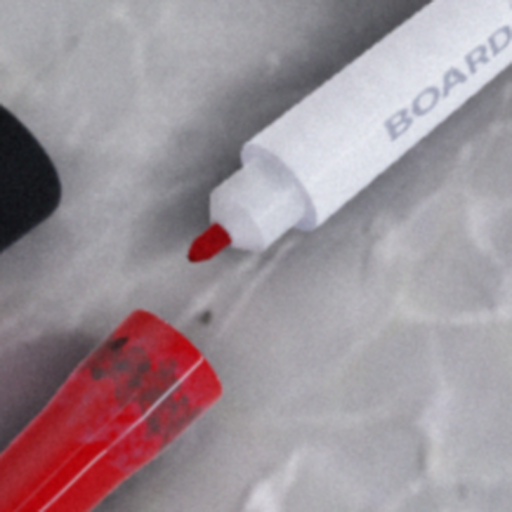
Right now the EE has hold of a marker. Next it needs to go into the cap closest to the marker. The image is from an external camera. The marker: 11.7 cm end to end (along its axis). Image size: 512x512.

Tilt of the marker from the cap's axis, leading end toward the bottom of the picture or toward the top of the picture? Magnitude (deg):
up, 4°
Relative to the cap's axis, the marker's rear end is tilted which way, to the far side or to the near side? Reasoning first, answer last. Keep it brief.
Leading end at (188, 260)
50 mm back along its center line: (456, 45)
If it were straight, that would be at (436, 32)
The difference has a component of 6.7 px to the near side
At about 4.19 px/mm, that's 6.7 / 4.19 = 1.6 mm
Its rear end leans asin(1.6 / 50) = 2° that way, so its leading end points to the far side
Final answer: near side
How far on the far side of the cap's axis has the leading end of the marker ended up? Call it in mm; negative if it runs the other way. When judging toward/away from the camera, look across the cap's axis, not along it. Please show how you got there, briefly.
Leading end at (188, 260), cap at (178, 353)
Gap along the axis ≈ 10.0 mm
Pushed straight in, it lands at (127, 316)
Its miss has a component of 9.6 px to the far side
Scale that way ≈ 2.29 px/mm
Offset = 9.6 / 2.29 = 4.2 mm
Final answer: 4.2
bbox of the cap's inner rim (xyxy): [137, 312, 219, 392]
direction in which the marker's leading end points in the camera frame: [-0.65, 0.60, -0.46]
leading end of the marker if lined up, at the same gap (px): (238, 294)
